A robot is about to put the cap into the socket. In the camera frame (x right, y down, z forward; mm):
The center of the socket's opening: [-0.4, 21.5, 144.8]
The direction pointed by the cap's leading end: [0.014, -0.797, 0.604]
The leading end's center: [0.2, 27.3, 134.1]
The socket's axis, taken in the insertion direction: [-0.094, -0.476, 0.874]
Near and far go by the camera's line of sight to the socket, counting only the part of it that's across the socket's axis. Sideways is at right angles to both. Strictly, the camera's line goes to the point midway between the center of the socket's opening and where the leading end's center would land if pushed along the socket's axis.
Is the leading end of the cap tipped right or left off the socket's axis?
Right
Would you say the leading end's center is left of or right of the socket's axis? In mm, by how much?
0 mm
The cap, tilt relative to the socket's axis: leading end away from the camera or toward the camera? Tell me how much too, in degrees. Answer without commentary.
24° toward
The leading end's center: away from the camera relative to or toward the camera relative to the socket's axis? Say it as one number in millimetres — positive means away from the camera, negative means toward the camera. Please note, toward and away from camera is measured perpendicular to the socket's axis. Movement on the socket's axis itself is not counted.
0
